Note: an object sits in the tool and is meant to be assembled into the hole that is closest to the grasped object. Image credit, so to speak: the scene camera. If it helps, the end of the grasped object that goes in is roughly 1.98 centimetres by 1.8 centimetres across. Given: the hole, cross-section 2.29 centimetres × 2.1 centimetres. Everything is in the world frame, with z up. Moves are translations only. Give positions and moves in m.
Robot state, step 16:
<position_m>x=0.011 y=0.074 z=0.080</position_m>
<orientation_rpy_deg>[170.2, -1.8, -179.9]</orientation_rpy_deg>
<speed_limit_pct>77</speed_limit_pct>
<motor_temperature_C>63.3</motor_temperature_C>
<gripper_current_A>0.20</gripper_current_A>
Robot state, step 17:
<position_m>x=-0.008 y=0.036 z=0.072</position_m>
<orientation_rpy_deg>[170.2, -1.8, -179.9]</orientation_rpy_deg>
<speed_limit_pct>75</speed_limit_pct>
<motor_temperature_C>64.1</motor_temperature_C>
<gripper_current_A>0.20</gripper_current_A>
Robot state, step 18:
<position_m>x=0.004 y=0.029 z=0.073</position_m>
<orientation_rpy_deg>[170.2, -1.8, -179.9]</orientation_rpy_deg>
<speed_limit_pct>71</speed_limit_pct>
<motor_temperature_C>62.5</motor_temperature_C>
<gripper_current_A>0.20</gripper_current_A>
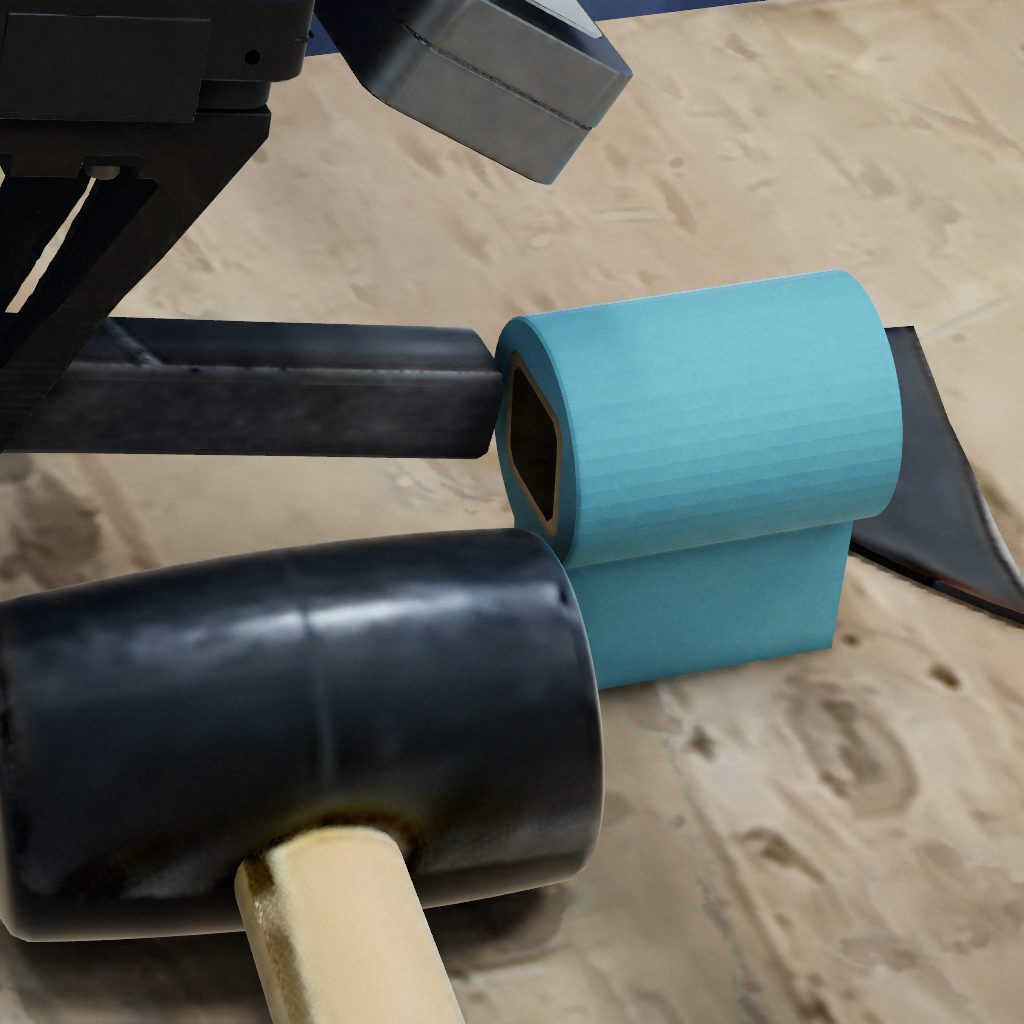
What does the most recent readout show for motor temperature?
62.5 C
